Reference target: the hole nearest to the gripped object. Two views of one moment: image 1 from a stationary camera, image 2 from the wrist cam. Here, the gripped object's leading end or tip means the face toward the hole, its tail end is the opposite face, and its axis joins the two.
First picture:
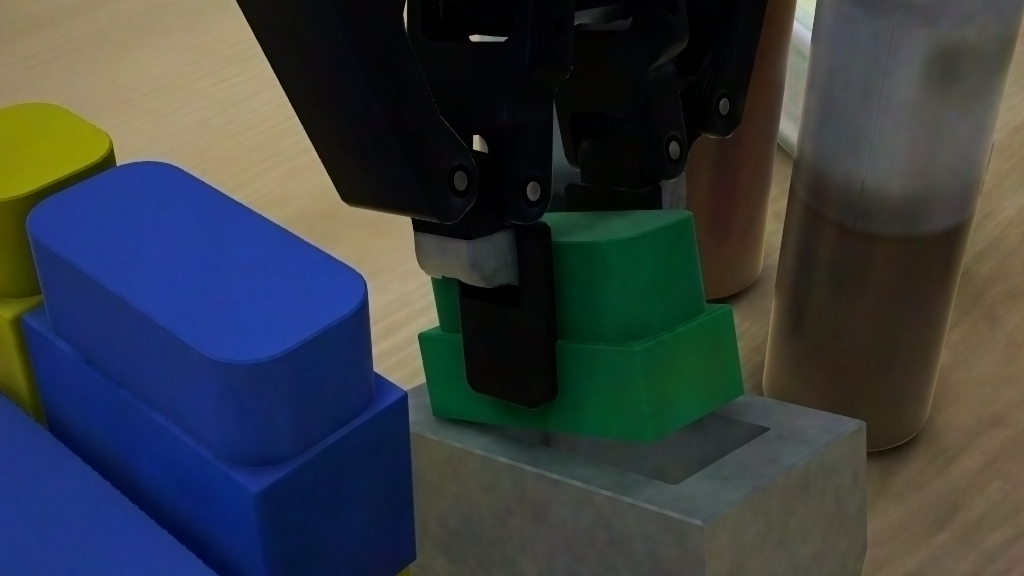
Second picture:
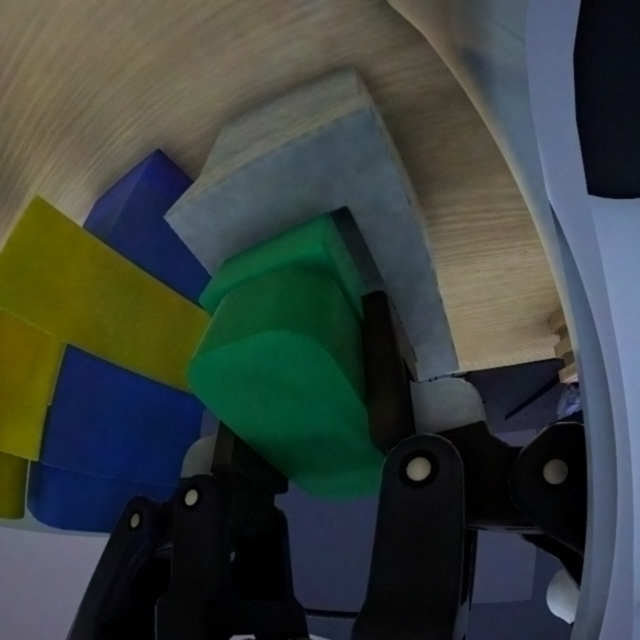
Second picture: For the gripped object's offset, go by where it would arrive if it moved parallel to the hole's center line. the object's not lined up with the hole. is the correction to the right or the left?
to the right
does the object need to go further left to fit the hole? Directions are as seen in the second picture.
no
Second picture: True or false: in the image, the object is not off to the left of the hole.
False
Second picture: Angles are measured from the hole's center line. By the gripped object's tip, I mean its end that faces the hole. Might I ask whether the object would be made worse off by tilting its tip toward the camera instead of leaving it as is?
No
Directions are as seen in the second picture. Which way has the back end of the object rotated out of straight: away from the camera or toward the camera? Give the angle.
Toward the camera, 7°
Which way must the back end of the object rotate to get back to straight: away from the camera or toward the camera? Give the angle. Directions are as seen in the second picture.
Away from the camera, 7°
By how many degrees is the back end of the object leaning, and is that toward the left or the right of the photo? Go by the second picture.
3°, toward the left.
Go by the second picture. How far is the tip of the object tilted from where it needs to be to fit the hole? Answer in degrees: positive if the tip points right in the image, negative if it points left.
+3°
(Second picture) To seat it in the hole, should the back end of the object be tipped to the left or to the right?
right
